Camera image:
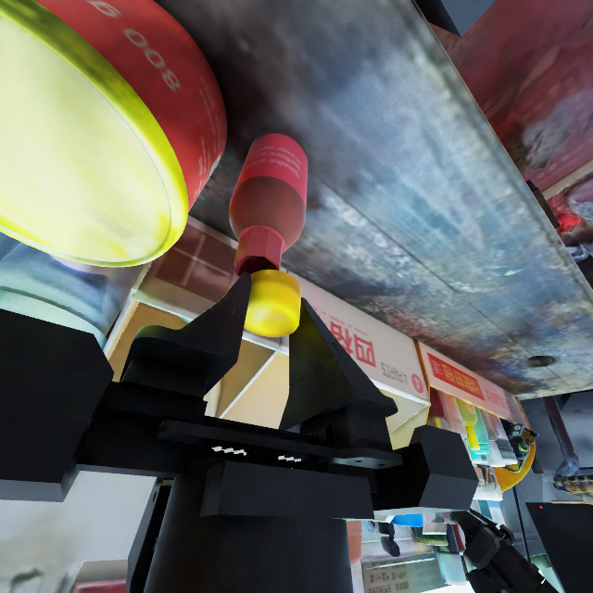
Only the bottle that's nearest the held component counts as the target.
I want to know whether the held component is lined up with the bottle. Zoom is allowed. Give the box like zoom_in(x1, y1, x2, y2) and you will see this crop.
zoom_in(200, 230, 330, 360)
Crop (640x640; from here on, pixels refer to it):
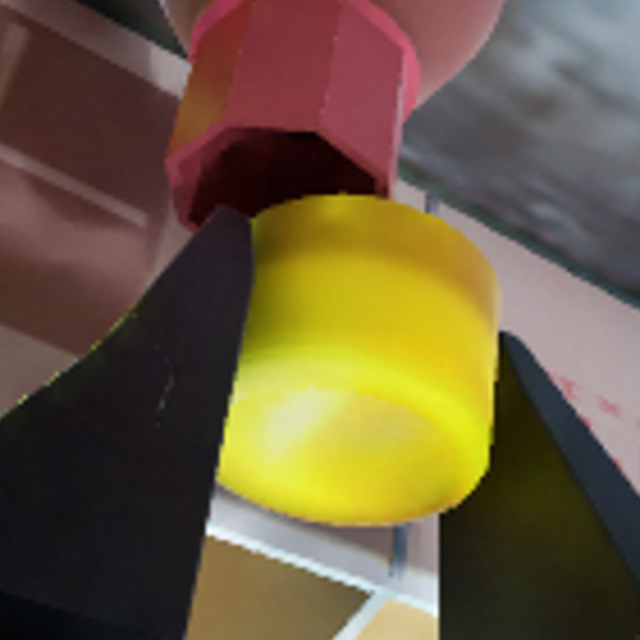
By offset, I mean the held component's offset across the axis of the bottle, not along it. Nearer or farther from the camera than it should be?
farther
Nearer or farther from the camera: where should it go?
nearer
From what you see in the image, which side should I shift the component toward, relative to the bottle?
The left
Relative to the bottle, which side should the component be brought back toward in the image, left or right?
Left
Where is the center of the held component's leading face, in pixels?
(363, 278)
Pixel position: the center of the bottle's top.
(279, 199)
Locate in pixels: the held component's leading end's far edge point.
(347, 354)
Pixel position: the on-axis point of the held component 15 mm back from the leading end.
(347, 376)
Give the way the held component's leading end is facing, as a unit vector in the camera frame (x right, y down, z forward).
[0.07, -0.79, 0.61]
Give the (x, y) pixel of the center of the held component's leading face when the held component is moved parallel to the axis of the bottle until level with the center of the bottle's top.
(369, 238)
